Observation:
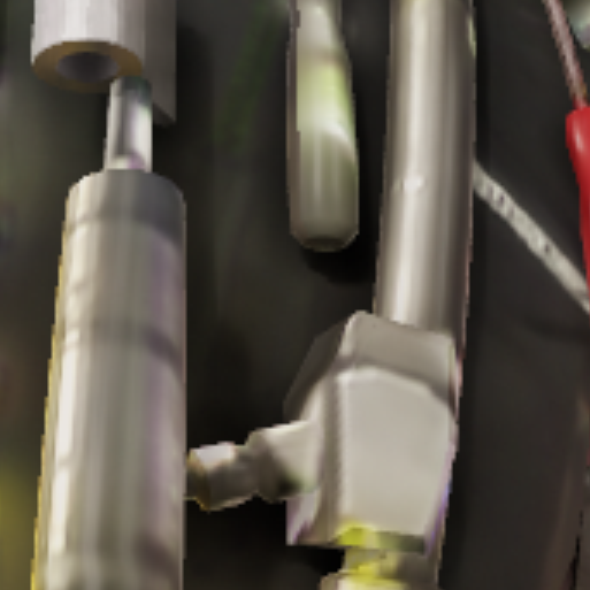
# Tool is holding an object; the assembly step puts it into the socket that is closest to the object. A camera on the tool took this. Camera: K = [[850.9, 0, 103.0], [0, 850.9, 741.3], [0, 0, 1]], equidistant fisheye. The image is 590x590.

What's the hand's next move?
Tilt the object's rear end 15° farther from the camera, pivoting on its leading end. Shift the object 8 mm left and 4 mm closer to the camera. Then push it straight in.

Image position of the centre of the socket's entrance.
(87, 67)

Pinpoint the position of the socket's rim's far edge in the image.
(87, 81)

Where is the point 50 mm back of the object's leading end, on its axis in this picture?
(121, 311)

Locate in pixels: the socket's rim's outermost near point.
(87, 51)

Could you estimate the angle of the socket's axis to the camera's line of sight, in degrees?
58°

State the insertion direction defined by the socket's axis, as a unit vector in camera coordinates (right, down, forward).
[0.03, -0.97, -0.23]

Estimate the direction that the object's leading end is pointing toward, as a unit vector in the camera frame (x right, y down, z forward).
[0.04, -1.00, 0.02]

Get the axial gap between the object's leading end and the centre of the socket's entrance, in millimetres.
2 mm

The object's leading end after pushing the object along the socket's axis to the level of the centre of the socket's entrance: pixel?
(131, 79)

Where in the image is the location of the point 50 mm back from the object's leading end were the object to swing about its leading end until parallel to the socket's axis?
(123, 340)
